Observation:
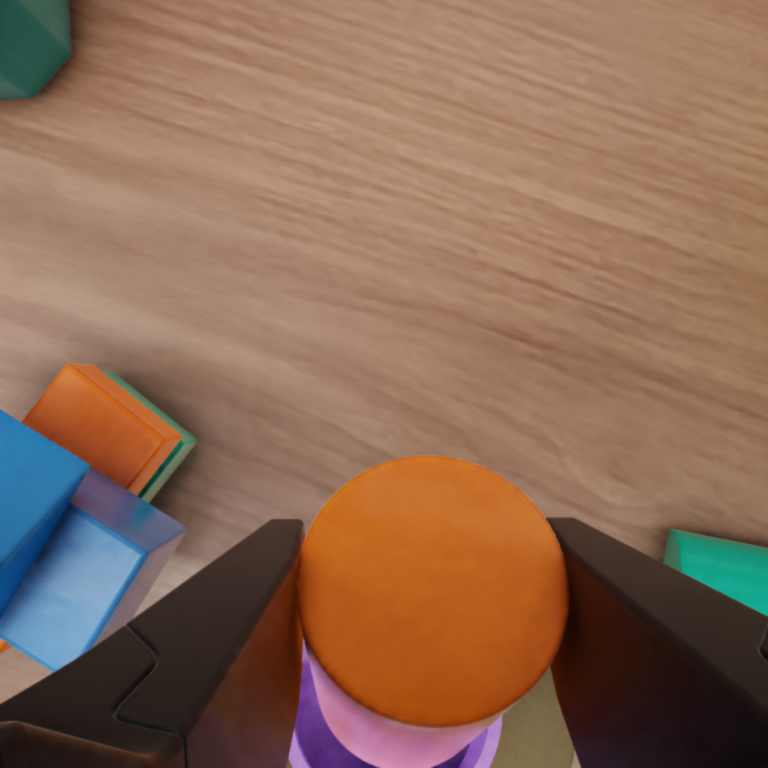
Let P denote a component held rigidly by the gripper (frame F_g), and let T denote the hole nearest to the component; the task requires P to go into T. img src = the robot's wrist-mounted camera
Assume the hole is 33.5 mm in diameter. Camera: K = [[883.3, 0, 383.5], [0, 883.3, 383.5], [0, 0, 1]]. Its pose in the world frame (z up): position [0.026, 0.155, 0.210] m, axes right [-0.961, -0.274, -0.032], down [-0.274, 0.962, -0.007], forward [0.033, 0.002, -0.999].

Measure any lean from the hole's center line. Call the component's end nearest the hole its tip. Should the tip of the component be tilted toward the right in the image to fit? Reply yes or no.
no
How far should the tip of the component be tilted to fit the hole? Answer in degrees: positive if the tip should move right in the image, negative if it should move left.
-2°
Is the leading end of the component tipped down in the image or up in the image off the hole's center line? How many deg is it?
down, 6°
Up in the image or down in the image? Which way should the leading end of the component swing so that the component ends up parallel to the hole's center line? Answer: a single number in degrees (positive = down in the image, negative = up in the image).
-6
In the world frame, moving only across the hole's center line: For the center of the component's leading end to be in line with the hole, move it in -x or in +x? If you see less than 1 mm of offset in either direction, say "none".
none
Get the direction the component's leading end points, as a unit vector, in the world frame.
[-0.07, 0.46, -0.89]
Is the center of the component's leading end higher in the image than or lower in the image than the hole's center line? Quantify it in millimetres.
higher, 4.5 mm
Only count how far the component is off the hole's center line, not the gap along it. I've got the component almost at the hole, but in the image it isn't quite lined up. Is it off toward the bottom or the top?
top
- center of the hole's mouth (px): [391, 705]
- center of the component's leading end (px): [403, 676]
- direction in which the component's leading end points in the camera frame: [-0.03, 0.46, 0.89]
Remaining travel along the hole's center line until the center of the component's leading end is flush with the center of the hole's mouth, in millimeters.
Hard to tell from nearly end-on: about 0 to 10 mm. A look from the side would help.
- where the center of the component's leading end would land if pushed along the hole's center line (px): [400, 678]
